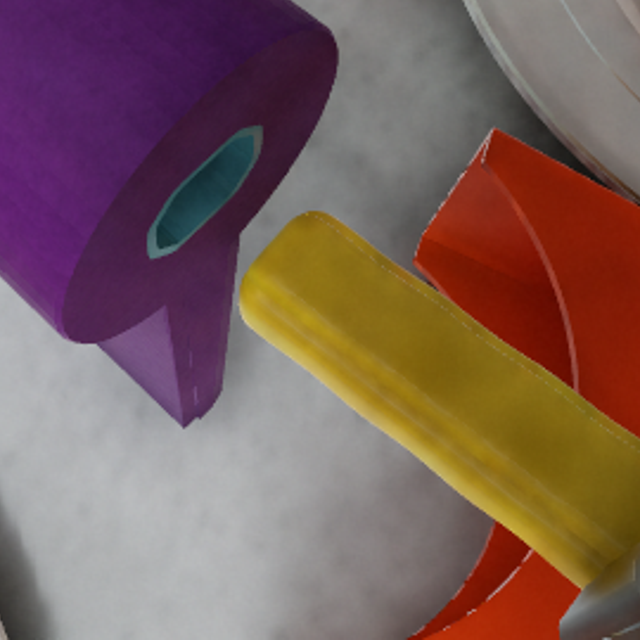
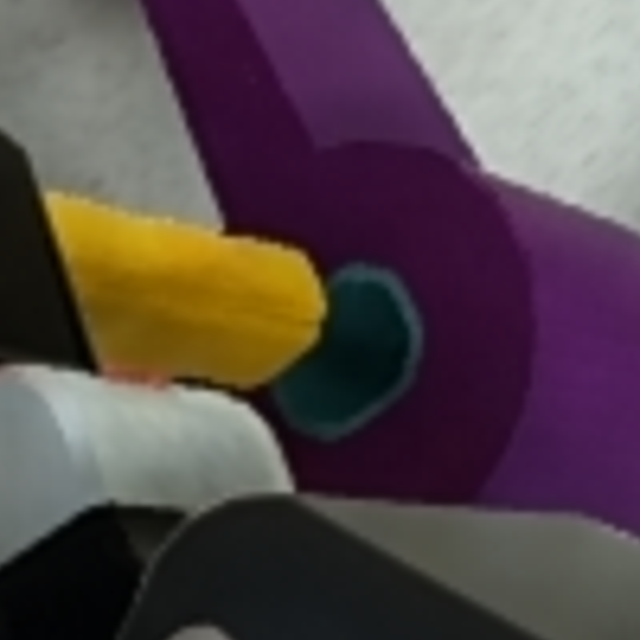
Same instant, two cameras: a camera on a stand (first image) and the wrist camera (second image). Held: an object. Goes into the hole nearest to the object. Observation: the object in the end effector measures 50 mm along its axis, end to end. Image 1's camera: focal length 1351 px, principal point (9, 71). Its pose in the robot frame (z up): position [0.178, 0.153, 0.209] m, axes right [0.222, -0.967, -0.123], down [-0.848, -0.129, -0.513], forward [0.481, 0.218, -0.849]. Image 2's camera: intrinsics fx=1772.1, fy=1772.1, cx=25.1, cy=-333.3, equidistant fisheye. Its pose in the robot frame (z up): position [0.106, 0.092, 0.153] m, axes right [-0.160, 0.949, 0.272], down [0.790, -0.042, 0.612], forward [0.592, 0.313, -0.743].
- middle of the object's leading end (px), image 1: (268, 254)
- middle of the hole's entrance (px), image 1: (205, 192)
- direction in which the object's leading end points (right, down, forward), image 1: [-0.72, -0.55, 0.43]
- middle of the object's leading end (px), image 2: (278, 319)
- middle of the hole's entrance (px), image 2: (342, 352)
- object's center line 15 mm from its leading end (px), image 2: (158, 297)
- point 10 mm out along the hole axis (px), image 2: (275, 337)
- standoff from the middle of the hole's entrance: 8.0 mm
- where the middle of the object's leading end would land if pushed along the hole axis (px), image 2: (331, 332)
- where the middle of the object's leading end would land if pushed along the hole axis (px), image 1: (206, 201)

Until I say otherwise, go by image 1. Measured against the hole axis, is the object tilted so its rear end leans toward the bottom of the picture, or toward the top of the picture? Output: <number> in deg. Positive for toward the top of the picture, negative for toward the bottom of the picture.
3

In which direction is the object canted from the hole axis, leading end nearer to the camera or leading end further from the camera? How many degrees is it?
nearer, 1°

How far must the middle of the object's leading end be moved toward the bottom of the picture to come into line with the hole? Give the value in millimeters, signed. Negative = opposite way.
-0.6

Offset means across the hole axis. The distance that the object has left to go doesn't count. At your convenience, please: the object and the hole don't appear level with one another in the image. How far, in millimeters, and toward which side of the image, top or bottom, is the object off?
Toward the bottom, 0.6 mm

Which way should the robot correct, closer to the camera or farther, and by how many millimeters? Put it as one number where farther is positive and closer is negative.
-2.2 mm
